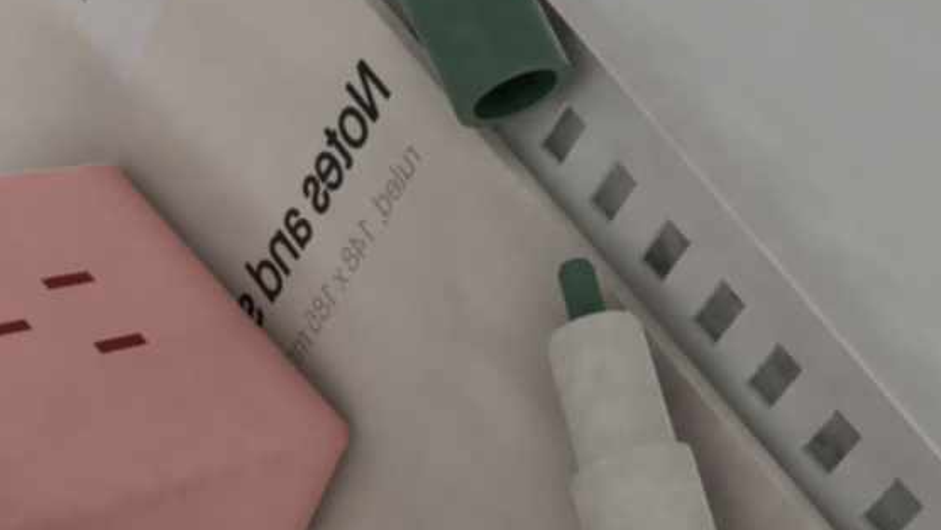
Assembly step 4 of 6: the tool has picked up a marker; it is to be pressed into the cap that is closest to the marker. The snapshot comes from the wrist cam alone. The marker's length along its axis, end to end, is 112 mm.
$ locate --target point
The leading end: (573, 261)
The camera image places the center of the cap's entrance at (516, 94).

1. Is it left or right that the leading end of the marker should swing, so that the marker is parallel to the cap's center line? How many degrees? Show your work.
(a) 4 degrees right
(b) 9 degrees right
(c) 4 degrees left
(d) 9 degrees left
Leading end at (573, 261)
20 mm back along its center line: (623, 437)
If it were straight, that would be at (657, 433)
The difference has a component of 32.1 px left
At about 10.1 px/mm, that's 32.1 / 10.1 = 3.2 mm
Its rear end leans asin(3.2 / 20) = 9° that way, so its leading end points right
=> d
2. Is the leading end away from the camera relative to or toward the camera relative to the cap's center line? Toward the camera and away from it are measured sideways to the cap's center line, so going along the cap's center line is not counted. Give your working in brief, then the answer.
Leading end at (573, 261), cap at (516, 94)
Gap along the axis ≈ 21.5 mm
Pushed straight in, it lands at (487, 86)
Its miss has a component of 19.4 px toward the camera
Scale that way ≈ 3.41 px/mm
Offset = 19.4 / 3.41 = 5.7 mm
=> toward
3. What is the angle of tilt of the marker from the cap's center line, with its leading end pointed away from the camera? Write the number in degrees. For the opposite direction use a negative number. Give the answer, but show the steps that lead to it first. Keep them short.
If it were straight, the marker would be seen about 75° from end-on
It's seen about 65° from end-on
Its rear end leans 75 - 65 = 10° toward the camera, so its leading end points away from the camera
=> 10
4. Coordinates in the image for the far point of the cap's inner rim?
(523, 109)
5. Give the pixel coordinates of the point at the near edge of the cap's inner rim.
(508, 79)
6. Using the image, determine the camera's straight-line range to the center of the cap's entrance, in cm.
17.0 cm
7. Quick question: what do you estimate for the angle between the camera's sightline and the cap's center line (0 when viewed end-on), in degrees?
69 degrees
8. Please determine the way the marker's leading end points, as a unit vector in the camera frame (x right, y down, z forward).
[-0.30, -0.86, 0.42]
